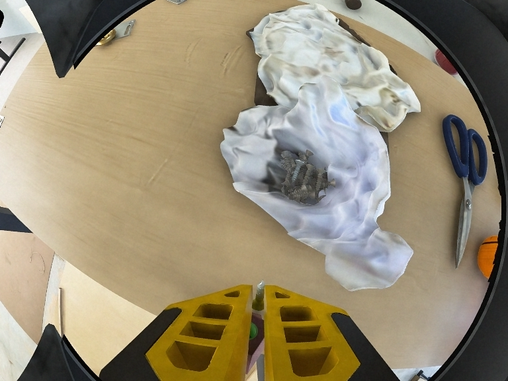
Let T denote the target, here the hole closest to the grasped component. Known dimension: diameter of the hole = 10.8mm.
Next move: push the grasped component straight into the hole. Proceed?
No. Move the grasped component 4 mm left and 3 mm toward the camera. Then slide it straight in.

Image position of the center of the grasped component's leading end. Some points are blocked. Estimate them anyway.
[258, 305]

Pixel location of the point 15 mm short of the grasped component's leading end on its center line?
[262, 281]

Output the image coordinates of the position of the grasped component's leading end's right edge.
[266, 307]

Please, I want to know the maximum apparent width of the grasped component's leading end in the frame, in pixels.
16 px

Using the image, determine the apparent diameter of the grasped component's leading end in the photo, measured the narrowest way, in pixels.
11 px

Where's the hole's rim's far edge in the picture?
[246, 321]

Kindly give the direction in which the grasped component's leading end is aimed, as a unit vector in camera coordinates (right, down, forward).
[-0.11, 0.94, 0.32]

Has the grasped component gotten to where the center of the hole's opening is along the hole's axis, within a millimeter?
no

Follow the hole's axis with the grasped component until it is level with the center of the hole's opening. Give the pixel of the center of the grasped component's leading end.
[253, 327]

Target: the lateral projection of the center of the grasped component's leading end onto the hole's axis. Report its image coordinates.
[248, 309]
